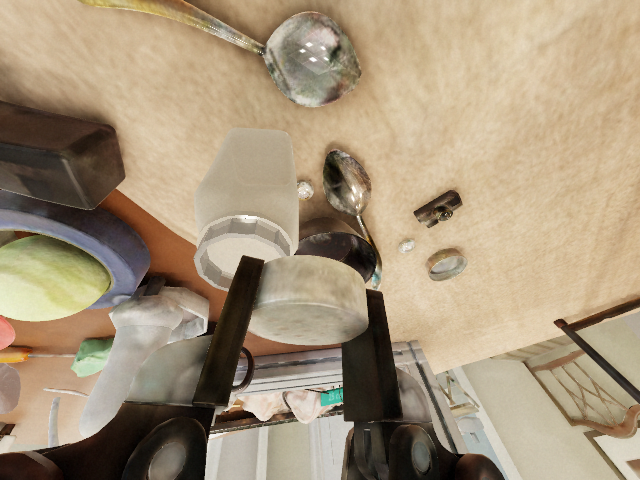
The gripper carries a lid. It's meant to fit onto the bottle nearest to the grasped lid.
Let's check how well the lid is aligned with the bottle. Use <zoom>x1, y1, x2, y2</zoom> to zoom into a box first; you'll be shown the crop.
<zoom>90, 70, 430, 410</zoom>
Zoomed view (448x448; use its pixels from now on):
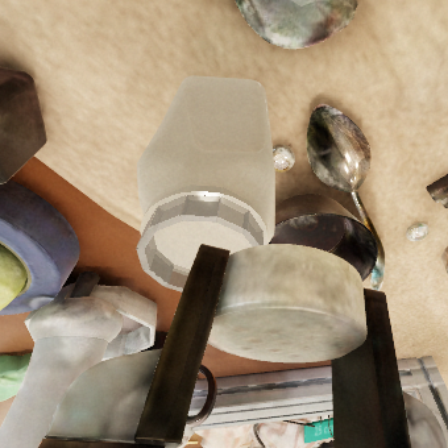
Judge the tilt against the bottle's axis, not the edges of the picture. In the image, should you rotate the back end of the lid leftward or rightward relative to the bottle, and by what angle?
Rightward, 7.6°
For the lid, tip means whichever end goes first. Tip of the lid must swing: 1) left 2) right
1
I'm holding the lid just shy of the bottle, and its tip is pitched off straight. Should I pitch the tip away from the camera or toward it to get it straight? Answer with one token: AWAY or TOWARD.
AWAY
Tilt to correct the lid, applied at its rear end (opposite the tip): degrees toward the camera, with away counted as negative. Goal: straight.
10.1°
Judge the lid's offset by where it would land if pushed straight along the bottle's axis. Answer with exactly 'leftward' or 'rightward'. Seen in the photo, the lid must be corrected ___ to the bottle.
leftward
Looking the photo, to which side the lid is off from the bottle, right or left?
Right
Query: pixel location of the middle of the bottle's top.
[203, 260]
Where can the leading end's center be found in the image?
[288, 283]
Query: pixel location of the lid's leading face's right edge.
[358, 292]
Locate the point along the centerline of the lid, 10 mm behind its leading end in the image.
[285, 318]
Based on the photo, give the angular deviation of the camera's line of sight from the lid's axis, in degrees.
62.4 degrees
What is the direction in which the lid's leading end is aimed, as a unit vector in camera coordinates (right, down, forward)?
[0.04, -0.77, 0.63]
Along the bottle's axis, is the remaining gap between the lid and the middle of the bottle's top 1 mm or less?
No
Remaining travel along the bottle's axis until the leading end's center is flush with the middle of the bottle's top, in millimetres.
9.6 mm
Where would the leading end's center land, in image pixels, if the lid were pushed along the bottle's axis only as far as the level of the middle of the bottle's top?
[285, 258]
